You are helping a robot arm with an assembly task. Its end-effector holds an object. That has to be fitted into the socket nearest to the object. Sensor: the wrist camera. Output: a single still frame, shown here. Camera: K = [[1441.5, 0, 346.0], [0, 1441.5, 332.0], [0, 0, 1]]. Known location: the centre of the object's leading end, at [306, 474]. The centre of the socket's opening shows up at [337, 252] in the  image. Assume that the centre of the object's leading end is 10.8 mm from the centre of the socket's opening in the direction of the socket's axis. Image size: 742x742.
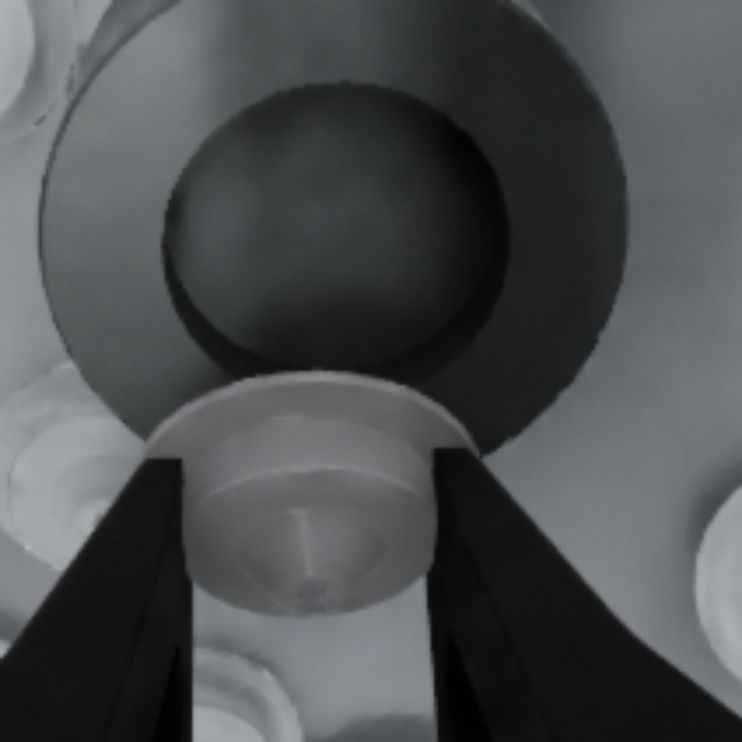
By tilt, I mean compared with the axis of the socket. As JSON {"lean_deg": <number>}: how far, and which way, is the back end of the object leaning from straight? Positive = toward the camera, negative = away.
{"lean_deg": -22}
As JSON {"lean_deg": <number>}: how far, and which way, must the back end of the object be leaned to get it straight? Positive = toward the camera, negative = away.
{"lean_deg": 22}
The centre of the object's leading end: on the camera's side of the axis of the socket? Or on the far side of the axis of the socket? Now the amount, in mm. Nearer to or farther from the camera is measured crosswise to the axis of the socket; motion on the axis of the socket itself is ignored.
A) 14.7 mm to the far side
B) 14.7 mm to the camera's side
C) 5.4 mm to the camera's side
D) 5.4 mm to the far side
A
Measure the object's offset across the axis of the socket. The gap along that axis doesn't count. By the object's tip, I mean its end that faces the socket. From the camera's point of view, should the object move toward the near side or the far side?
Toward the near side.
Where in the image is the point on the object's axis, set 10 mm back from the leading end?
[311, 578]
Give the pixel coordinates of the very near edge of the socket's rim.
[319, 82]
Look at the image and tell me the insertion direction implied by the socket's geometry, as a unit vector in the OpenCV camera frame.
[-0.07, -0.44, 0.90]
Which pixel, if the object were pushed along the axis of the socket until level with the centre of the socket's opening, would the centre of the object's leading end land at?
[301, 410]
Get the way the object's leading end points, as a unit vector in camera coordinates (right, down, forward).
[-0.06, -0.74, 0.67]
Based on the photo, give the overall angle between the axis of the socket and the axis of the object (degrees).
22
